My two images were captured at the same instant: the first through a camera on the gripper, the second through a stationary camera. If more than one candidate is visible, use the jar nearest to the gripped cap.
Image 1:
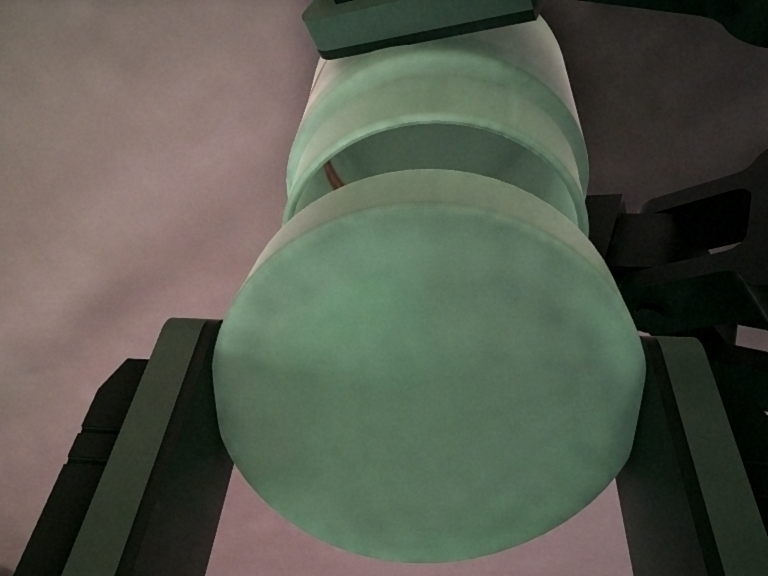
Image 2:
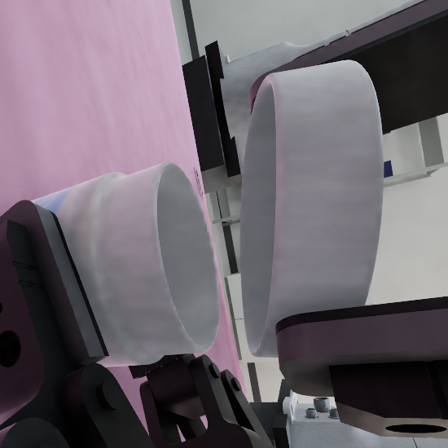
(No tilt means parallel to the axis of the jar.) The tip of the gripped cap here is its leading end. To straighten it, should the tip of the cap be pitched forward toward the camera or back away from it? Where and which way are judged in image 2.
The tip should be pitched back away from the camera.
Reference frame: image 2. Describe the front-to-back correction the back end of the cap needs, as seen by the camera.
Leaning toward the camera
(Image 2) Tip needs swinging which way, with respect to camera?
Away from the camera.
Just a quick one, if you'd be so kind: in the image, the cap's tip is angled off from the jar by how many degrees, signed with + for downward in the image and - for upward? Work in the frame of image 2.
-10.9°
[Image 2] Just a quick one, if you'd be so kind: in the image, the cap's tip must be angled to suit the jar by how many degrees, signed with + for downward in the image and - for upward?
+10.9°
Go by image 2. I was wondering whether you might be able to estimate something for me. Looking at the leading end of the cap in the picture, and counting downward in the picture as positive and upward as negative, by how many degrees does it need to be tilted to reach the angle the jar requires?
+10.9°
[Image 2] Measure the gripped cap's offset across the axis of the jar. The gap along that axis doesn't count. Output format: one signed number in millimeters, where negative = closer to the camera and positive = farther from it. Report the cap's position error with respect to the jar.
-4.9
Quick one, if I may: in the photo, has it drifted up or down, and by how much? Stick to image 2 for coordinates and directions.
Up, 4.2 mm
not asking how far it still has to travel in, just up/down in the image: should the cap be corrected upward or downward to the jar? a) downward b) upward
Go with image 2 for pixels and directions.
a
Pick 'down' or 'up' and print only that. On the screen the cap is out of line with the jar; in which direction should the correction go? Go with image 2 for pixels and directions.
down
